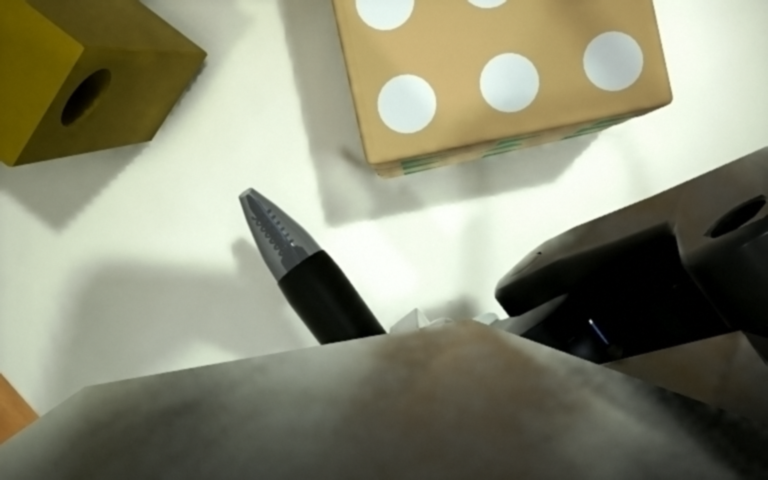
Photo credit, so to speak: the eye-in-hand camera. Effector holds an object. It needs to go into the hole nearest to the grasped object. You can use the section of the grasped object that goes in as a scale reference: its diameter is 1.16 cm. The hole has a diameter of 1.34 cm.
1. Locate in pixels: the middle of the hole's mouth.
(86, 98)
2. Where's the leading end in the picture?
(245, 192)
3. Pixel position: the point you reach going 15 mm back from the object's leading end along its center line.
(292, 255)
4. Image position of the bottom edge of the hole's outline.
(64, 126)
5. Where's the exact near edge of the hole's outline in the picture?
(75, 89)
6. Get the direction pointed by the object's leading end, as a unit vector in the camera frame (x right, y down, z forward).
[-0.60, -0.79, 0.12]
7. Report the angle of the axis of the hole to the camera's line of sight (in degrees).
69
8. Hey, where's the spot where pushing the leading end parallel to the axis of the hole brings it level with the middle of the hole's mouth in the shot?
(103, 84)
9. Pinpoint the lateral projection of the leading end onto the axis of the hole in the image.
(230, 208)
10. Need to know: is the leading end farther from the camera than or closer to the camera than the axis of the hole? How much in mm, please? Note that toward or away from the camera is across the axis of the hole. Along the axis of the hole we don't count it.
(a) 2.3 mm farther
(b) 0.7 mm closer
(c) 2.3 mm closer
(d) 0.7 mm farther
a
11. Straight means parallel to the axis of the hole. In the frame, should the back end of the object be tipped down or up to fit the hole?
up
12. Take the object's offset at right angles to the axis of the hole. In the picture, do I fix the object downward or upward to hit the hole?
Fix it downward in the picture.
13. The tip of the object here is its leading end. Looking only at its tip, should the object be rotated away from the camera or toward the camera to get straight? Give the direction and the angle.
Toward the camera, 5°
